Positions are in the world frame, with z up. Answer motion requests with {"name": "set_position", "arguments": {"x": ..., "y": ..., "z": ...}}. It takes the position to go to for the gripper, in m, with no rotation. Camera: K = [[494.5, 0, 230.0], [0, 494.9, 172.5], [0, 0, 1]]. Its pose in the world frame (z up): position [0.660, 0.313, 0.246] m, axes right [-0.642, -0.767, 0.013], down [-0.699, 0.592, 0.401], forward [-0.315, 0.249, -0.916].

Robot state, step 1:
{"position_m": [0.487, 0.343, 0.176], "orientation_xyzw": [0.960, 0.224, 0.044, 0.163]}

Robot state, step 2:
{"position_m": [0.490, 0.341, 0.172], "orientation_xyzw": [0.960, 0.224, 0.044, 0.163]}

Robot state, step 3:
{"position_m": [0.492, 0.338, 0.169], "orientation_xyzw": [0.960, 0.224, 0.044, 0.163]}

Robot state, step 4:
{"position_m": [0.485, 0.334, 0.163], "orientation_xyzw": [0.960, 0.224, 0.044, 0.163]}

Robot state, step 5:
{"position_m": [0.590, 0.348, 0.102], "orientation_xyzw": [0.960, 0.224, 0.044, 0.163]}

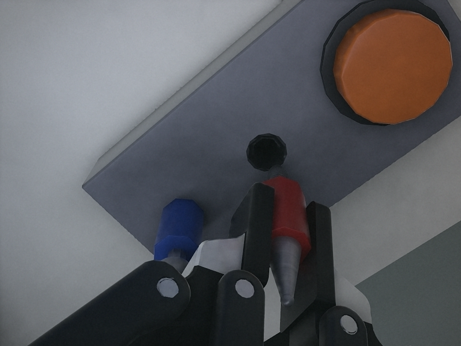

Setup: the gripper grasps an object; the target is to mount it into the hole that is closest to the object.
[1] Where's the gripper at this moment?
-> [0.590, 0.348, 0.102]

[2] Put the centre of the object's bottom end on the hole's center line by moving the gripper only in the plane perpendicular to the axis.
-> {"name": "set_position", "arguments": {"x": 0.597, "y": 0.347, "z": 0.102}}

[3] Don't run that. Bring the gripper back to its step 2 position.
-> {"name": "set_position", "arguments": {"x": 0.490, "y": 0.341, "z": 0.172}}

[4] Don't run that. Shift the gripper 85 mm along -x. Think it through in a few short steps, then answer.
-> Now at [0.590, 0.348, 0.102]
Move by [-0.085, 0.000, 0.000]
x: 0.590 - 0.085 = 0.505
y: 0.348 + 0.000 = 0.348
z: 0.102 + 0.000 = 0.102
So: {"name": "set_position", "arguments": {"x": 0.505, "y": 0.348, "z": 0.102}}
